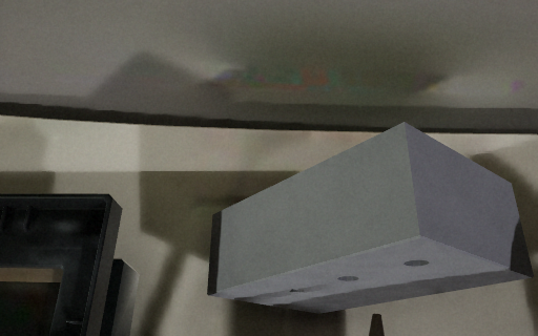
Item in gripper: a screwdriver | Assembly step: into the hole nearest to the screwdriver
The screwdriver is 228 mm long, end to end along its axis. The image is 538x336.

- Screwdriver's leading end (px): (376, 314)
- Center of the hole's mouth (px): (348, 278)
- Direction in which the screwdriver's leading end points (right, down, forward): [0.13, -0.83, 0.54]
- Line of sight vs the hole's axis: 76.9°
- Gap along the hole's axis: 10.8 mm
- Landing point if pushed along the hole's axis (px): (373, 276)

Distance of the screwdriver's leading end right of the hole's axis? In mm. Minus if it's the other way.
7.3

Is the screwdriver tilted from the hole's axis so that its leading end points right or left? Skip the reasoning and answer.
Right

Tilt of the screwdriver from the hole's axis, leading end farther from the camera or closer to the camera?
Farther

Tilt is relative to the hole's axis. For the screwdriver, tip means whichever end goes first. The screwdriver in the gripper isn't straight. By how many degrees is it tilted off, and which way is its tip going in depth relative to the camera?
7.7°, tip away from the camera
